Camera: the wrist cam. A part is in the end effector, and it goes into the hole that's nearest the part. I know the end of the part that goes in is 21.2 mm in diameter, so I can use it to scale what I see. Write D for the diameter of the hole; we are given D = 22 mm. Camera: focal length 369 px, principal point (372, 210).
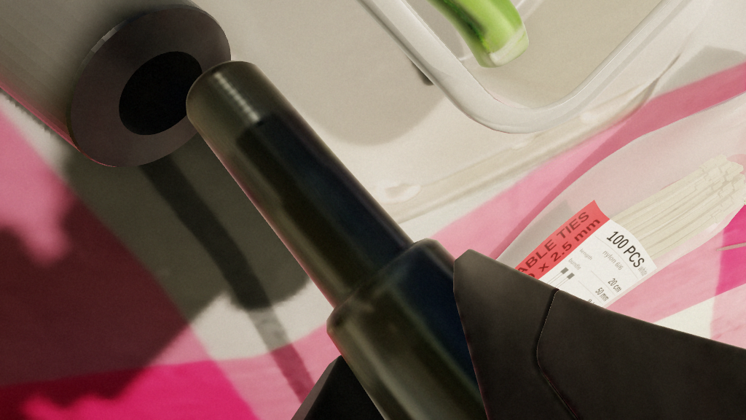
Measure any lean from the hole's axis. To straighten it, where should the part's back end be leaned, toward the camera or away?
It should be leaned away from the camera.

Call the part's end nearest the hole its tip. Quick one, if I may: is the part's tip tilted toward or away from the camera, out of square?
Away

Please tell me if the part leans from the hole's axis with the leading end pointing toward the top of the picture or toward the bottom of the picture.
up

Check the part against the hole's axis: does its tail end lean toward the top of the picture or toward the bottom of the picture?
down

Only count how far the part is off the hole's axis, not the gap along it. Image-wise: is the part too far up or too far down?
Too far up

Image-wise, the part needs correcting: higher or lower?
Lower

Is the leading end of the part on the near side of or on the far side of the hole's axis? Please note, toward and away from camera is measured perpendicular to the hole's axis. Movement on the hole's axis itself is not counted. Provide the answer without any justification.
far side

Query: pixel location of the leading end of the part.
(225, 94)

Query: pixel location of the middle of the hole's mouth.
(164, 95)

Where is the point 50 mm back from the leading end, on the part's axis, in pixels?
(355, 252)

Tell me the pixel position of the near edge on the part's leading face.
(201, 70)

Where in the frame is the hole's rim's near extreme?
(132, 74)

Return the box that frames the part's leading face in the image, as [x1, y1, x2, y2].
[182, 57, 262, 126]

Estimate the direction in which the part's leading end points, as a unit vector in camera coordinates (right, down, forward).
[-0.64, -0.74, 0.20]

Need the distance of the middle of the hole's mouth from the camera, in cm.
10.0 cm

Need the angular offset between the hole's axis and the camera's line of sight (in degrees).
55°

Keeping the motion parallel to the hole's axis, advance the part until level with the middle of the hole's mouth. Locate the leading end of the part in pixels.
(199, 74)

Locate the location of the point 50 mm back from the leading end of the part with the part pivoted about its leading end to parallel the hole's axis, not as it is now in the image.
(389, 220)
